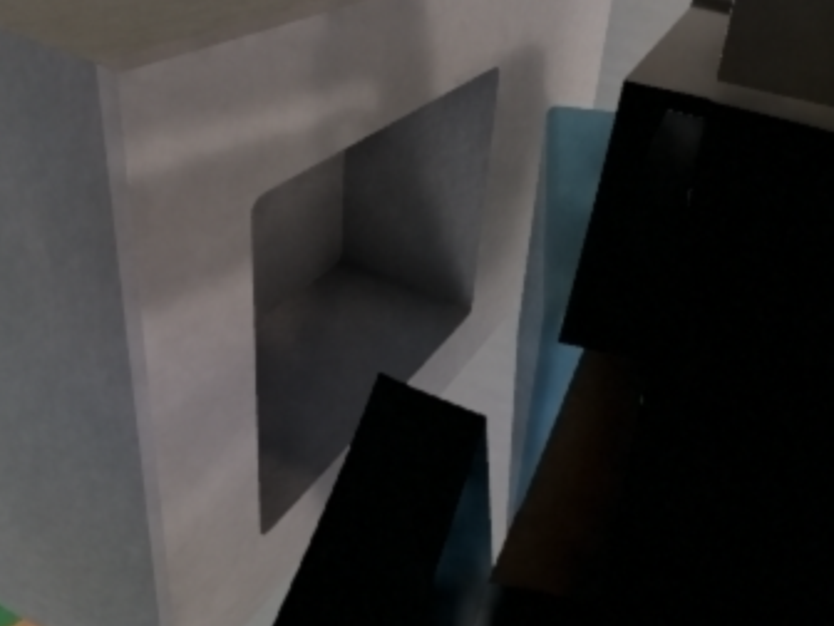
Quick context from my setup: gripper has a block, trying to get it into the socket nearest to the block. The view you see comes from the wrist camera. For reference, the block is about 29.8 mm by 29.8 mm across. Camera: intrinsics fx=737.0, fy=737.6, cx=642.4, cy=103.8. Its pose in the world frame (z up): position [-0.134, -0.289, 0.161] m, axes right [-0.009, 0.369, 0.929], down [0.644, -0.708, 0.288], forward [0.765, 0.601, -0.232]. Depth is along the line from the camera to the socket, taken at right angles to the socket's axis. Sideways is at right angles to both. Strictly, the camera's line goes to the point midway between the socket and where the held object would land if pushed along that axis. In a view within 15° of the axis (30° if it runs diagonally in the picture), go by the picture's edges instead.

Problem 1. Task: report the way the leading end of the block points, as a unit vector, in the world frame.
[-0.19, -0.39, -0.90]
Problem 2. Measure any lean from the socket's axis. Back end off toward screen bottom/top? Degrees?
Toward screen top, 18°
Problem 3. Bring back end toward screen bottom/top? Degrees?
Toward screen bottom, 18°
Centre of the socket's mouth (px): (394, 273)
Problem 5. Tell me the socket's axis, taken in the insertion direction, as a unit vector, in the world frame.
[0.00, 0.00, -1.00]
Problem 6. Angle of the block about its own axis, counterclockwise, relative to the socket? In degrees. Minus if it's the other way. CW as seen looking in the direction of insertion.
3
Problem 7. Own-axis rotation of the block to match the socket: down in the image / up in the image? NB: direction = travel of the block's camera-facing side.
Up
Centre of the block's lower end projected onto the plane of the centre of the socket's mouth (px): (414, 279)
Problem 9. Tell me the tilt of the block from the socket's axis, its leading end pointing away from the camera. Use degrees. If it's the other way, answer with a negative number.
-19
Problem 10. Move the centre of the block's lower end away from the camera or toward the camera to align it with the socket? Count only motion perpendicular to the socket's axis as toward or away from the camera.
Toward
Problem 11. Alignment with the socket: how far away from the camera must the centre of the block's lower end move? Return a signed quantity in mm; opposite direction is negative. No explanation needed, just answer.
-4.1
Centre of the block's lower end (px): (526, 324)
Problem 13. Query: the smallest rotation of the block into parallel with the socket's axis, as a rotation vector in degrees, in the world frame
[23, -12, 0]
